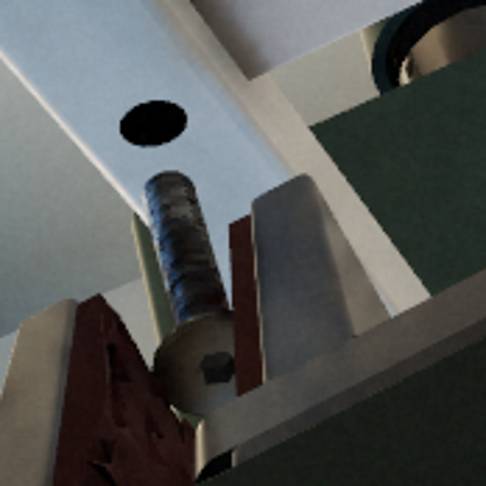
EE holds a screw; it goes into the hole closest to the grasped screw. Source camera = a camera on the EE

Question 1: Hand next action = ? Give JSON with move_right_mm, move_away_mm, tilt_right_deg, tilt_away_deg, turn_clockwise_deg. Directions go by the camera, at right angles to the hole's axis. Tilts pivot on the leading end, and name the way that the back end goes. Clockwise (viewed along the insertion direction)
{"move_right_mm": 0.0, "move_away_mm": 3.9, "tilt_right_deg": -2, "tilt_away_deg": 15, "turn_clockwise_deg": 0}

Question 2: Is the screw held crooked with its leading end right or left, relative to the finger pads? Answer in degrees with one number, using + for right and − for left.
0.0

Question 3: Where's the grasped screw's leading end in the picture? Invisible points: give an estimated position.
(167, 189)

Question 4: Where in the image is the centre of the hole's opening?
(153, 123)

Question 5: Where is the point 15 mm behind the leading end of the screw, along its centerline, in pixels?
(195, 289)

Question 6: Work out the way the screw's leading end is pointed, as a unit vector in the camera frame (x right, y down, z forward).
[-0.18, -0.59, 0.79]

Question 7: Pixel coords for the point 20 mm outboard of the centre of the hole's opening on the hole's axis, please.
(188, 292)

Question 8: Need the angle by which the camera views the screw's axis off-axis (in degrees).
34.8

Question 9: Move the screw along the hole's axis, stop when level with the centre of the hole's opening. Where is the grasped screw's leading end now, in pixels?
(147, 96)

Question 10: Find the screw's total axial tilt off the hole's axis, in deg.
15.6
